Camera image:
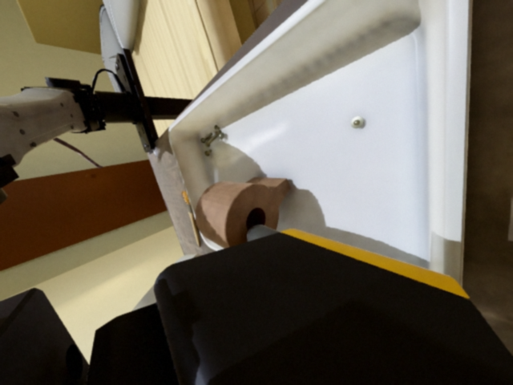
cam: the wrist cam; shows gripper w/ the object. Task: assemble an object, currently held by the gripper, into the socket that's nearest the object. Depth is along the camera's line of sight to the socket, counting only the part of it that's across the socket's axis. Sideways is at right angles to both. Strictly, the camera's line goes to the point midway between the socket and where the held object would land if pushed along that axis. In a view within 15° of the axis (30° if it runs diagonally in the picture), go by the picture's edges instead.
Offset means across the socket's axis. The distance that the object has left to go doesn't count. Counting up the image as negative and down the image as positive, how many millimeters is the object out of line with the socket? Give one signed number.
+9.2 mm
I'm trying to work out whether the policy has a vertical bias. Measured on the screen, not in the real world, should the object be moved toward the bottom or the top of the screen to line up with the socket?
Top
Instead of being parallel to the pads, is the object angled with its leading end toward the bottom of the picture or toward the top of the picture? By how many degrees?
Unclear from this view: probably between 15.0° up and 20.0° down. I'd look again from closer, or from another side.
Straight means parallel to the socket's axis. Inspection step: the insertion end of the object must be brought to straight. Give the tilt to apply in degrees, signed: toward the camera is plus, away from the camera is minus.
11.8°
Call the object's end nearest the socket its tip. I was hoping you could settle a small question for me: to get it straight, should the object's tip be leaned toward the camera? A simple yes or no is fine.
Yes
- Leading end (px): (253, 233)
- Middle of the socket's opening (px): (256, 221)
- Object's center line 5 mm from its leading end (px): (257, 236)
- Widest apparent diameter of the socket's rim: 28 px
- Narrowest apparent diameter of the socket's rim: 19 px
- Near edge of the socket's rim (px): (247, 217)
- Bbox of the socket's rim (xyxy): [246, 207, 265, 234]
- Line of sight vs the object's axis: 37.2°
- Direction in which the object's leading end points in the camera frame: [-0.52, -0.12, 0.84]
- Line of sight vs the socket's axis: 47.5°
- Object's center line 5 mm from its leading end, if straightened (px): (258, 235)
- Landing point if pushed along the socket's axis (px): (252, 233)
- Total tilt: 13.5°
